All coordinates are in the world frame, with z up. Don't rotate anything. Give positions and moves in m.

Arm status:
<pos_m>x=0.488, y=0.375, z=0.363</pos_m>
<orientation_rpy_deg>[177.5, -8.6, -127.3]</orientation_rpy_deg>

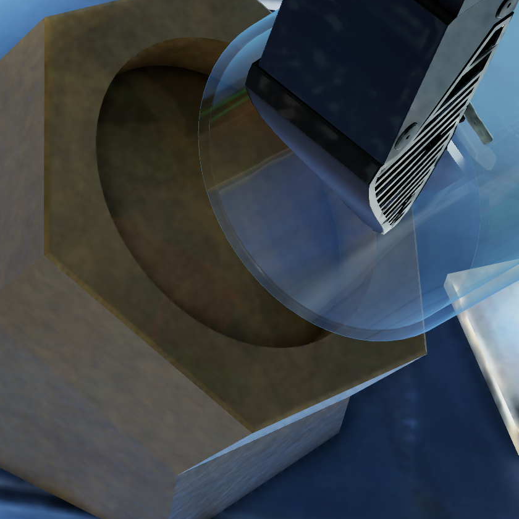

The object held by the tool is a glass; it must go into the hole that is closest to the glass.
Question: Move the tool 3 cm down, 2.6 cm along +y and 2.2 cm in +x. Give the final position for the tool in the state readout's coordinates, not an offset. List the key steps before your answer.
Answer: Now at x=0.488, y=0.375, z=0.363
Move by x=0.022, y=0.026, z=-0.030
x: 0.488 + 0.022 = 0.510
y: 0.375 + 0.026 = 0.401
z: 0.363 - 0.030 = 0.333
Final answer: x=0.510, y=0.401, z=0.333
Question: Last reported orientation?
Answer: [177.5, -8.6, -127.3]
